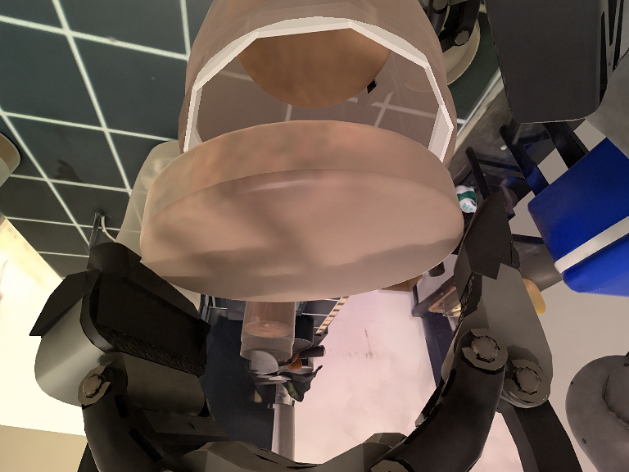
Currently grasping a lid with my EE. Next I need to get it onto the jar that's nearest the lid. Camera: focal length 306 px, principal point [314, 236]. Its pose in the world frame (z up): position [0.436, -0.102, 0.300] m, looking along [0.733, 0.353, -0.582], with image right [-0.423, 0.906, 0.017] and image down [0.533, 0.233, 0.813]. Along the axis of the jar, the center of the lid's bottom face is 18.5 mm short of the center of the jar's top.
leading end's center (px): [303, 223]
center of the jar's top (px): [319, 167]
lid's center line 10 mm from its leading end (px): [305, 247]
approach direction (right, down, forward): [-0.02, -0.81, 0.58]
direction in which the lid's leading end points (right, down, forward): [-0.08, -0.90, 0.42]
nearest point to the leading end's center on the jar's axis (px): [320, 203]
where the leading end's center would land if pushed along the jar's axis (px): [304, 188]
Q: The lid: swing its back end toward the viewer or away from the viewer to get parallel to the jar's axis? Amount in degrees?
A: 10° toward
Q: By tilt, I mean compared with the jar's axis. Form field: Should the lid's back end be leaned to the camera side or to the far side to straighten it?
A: The back end should be leaned 10° to the camera side.
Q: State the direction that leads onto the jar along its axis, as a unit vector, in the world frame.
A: [0.00, 0.00, -1.00]
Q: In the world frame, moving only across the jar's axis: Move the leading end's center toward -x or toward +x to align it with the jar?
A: -x
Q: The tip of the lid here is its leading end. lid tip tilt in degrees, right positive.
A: -3
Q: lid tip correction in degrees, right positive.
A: 3
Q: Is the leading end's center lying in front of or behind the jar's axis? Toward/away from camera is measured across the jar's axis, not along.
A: behind
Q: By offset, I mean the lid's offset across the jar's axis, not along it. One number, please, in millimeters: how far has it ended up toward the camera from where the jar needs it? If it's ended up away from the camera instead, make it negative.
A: -11.6 mm
